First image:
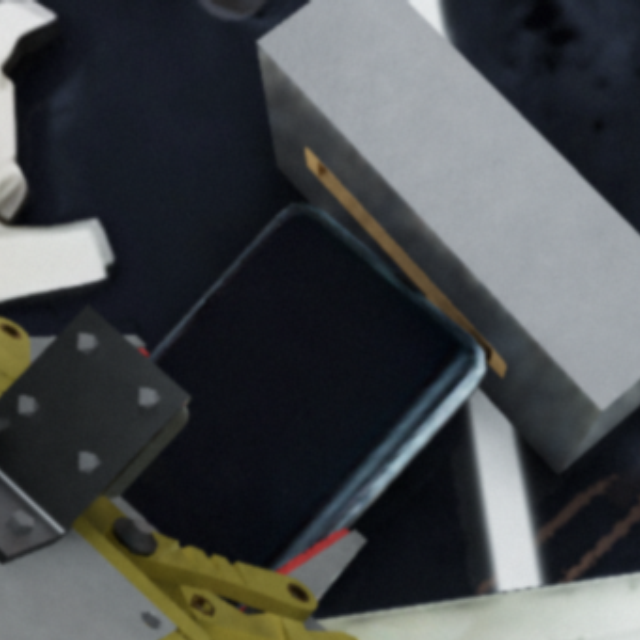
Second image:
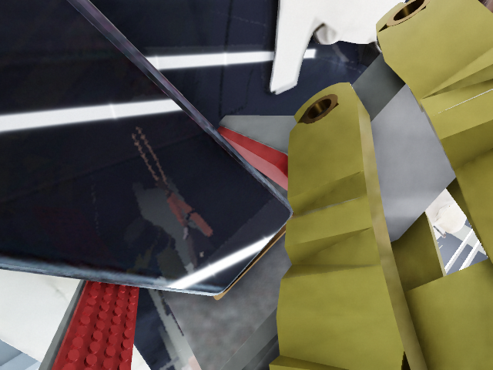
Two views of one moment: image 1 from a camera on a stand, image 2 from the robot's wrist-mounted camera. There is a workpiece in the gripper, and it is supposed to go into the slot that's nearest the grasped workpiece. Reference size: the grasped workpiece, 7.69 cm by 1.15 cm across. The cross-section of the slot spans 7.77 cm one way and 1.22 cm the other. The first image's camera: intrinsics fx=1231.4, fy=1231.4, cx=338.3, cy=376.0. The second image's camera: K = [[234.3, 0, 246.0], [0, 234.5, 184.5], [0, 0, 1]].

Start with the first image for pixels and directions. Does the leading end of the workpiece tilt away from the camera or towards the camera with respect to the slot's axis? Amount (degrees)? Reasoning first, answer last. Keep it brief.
If it were straight, the workpiece would be seen about 76° from end-on
It's seen about 79° from end-on
Its rear end leans 79 - 76 = 3° away from the camera, so its leading end points towards the camera
Final answer: towards, 3°
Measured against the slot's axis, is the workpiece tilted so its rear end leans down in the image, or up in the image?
down
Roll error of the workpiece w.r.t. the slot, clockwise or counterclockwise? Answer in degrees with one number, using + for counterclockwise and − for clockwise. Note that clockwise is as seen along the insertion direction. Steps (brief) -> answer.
Across its leading end, its midline runs from (310, 203) to (487, 351)
Matched to the slot, that would run from (310, 204) to (488, 351)
So it's rolled about 1° clockwise
Final answer: -1
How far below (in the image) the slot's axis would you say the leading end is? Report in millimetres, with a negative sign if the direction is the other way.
2.8
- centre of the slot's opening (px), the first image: (402, 260)
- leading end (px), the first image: (397, 276)
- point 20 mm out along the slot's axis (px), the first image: (350, 302)
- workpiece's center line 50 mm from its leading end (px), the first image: (281, 403)
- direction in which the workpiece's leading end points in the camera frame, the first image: [0.67, -0.74, 0.11]
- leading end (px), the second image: (254, 248)
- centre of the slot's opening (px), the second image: (258, 245)
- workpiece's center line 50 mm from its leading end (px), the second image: (209, 228)
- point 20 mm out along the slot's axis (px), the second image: (249, 237)
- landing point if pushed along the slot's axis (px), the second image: (256, 250)
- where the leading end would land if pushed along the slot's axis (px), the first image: (409, 266)
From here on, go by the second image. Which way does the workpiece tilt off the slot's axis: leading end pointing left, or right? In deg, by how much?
right, 9°
